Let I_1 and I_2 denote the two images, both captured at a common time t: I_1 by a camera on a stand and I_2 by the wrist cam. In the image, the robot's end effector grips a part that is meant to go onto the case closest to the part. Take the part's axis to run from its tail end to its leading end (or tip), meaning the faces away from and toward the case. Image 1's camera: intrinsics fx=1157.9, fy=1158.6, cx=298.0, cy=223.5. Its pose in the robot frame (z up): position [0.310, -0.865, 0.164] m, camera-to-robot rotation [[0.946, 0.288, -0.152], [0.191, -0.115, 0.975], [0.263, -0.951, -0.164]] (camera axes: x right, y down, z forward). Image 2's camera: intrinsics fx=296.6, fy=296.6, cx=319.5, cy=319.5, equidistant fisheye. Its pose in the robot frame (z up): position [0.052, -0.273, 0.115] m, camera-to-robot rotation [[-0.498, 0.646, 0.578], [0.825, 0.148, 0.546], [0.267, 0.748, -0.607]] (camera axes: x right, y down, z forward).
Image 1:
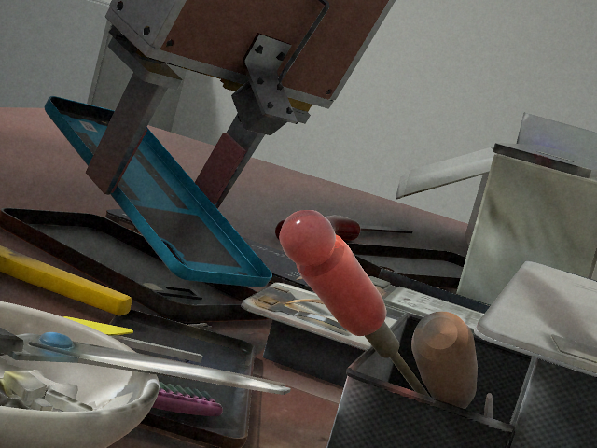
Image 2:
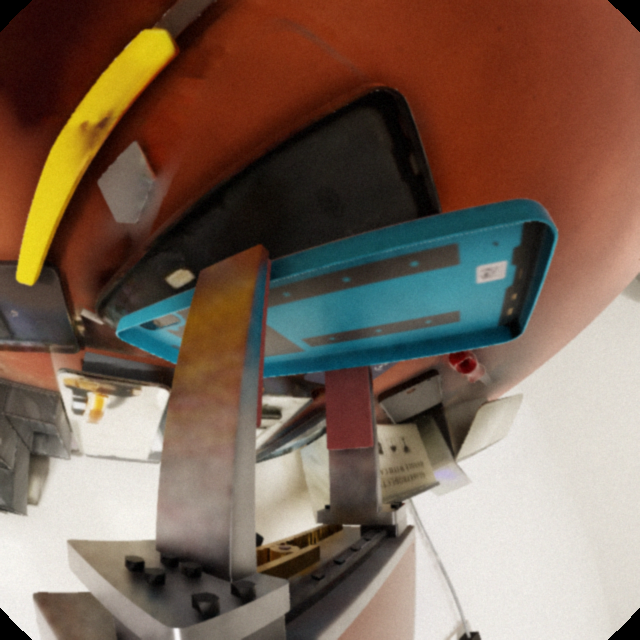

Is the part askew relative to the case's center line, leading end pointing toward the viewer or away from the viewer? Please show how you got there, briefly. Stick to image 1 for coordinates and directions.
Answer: If it were straight, the part would be seen about 80° from end-on
It's seen about 68° from end-on
Its tail end leans 80 - 68 = 12° toward the viewer, so its leading end points away from the viewer
Final answer: Away
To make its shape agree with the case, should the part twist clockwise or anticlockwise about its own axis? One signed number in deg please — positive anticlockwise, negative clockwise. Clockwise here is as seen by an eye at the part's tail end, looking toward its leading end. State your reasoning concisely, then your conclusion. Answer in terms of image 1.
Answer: Across its leading end, its midline runs from (86, 116) to (224, 285)
Matched to the case, that would run from (84, 115) to (227, 286)
So it's rolled about 1° clockwise
Final answer: 1
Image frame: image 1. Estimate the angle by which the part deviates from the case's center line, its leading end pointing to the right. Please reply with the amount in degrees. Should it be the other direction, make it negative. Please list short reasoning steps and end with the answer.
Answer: Leading end at (151, 195)
10 mm back along its center line: (159, 182)
If it were straight, that would be at (155, 179)
The difference has a component of 4.9 px to the right
At about 1.72 px/mm, that's 4.9 / 1.72 = 2.8 mm
Its tail end leans asin(2.8 / 10) = 16° that way, so its leading end points to the left
Final answer: -16
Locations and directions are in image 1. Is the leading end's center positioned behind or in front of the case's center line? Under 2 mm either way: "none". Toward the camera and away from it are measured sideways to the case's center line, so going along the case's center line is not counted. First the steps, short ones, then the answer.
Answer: Image 1: leading end at (151, 195), case at (133, 254)
Image 2: leading end at (307, 319), case at (262, 261)
Let g be the gap along the axis, d the offset away from image 1's camera, and s the offset to the right in image 1
s ≈ 1.6 mm
In image 1 it looks 35.8 mm out along the axis: 0.97 g + 0.22 d = 35.8
In image 2 it looks 11.7 mm across the axis (right is positive): 0.96 d - 0.28 s = 11.7
Solving: g = 34.0 mm, d = 12.7 mm
Final answer: Behind
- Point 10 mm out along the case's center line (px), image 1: (137, 237)
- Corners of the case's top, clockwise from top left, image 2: (86, 313), (398, 74), (446, 226), (199, 373)
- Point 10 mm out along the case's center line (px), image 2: (266, 275)
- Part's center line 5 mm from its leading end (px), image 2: (306, 331)
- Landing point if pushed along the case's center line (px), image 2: (289, 264)
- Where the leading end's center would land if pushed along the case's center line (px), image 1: (137, 250)
